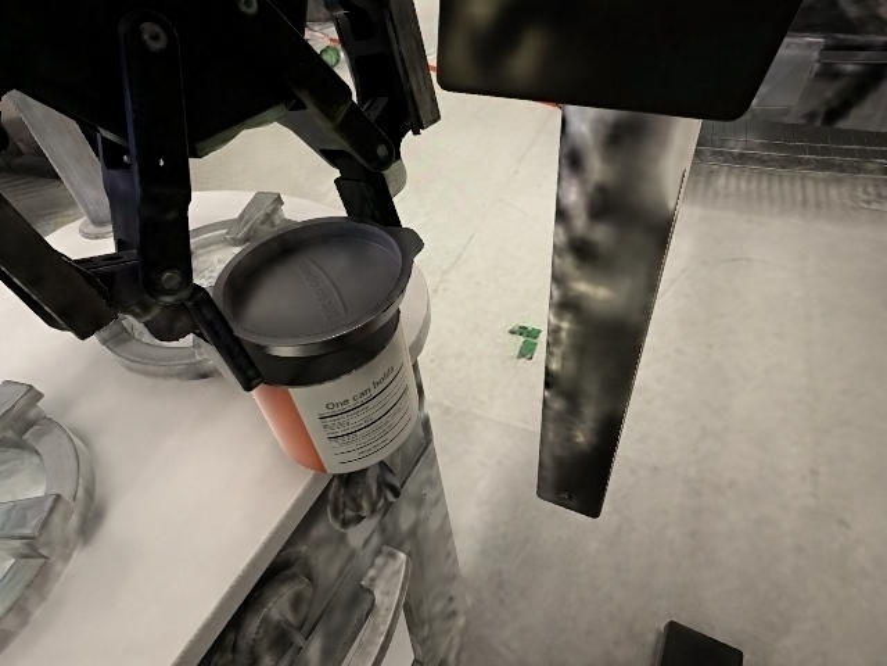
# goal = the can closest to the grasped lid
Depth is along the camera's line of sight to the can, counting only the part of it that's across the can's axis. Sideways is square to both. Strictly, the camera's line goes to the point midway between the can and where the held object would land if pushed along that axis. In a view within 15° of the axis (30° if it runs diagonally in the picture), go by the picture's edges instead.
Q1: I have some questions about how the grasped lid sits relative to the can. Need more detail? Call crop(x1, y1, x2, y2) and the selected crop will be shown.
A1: crop(150, 160, 510, 520)
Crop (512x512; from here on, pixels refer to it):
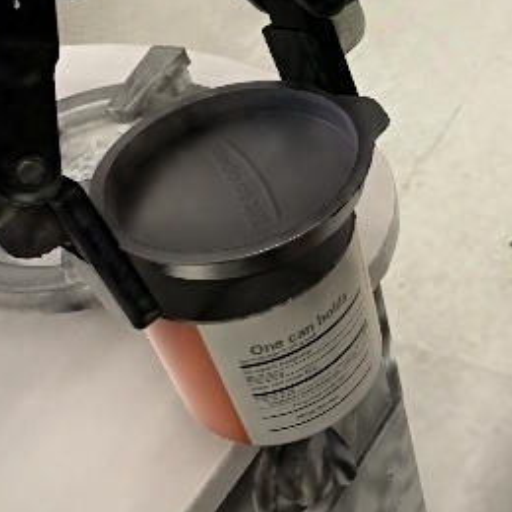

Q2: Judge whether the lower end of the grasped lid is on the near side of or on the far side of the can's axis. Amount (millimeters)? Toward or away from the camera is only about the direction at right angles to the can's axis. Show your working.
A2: Bottom at x=240, y=186, can at x=236, y=232
Gap along the axis ≈ 21.3 mm
Pushed straight in, it lands at x=262, y=249
Its miss has a component of 24.5 px to the near side
Scale that way ≈ 2.51 px/mm
Offset = 24.5 / 2.51 = 9.8 mm
=> Near side, 9.8 mm

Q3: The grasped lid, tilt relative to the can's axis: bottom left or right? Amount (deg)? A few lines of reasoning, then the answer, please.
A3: Bottom at x=240, y=186
10 mm back along its center line: x=229, y=153
If it were straight, that would be at x=229, y=152
The difference has a component of 0.1 px right
At about 4.44 px/mm, that's 0.1 / 4.44 = 0.0 mm
Its top leans asin(0.0 / 10) = 0° that way
=> 0 degrees
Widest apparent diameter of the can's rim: 238 px
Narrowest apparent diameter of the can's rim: 151 px
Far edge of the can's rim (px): x=214, y=167
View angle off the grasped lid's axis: 52 degrees
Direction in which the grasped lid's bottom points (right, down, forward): [0.10, 0.70, 0.71]
